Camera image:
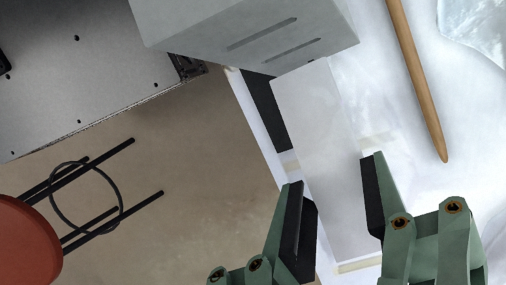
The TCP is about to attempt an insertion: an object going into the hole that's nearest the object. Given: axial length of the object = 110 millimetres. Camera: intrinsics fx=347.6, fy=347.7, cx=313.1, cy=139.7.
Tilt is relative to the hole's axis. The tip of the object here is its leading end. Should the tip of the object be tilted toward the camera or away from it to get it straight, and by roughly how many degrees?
Toward the camera, 3°

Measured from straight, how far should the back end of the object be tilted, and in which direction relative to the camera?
3°, away from the camera

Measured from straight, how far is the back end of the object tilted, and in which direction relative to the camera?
3°, toward the camera
